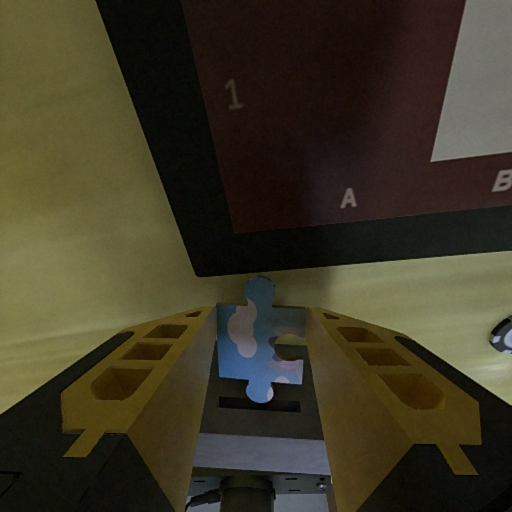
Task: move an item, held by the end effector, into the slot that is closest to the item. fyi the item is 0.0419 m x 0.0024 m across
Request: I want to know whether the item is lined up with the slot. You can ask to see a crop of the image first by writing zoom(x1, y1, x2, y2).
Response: zoom(160, 230, 360, 430)
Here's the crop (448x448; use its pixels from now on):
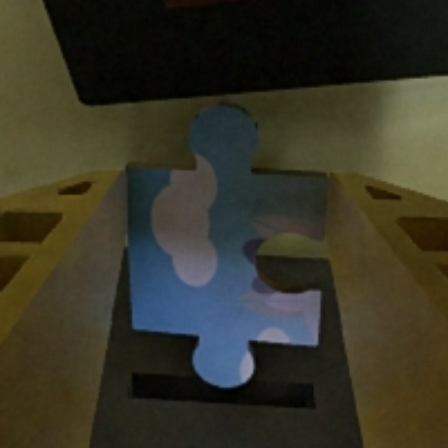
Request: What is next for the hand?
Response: Tilt the item's back end 4.5° right and 13.5° toward the camera, pivoting on its leading end. Twist it 4.9° counterclockwise, as seen from its back end. Then guide it straight in.
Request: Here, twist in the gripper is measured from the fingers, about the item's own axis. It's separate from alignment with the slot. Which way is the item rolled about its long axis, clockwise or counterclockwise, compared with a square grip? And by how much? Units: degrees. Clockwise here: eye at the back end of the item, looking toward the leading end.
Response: 5.9° clockwise
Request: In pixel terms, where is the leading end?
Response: [223, 382]
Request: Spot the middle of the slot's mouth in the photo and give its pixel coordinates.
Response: [221, 390]
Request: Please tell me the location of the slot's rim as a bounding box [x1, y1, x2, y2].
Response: [126, 372, 316, 409]
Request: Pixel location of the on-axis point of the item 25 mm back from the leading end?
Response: [223, 293]
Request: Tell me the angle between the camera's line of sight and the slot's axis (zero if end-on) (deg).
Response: 25.5
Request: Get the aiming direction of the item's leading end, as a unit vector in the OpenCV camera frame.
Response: [0.00, 0.97, 0.26]
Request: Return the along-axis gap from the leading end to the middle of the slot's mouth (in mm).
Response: 5
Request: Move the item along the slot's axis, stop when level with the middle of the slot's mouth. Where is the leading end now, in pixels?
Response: [222, 392]
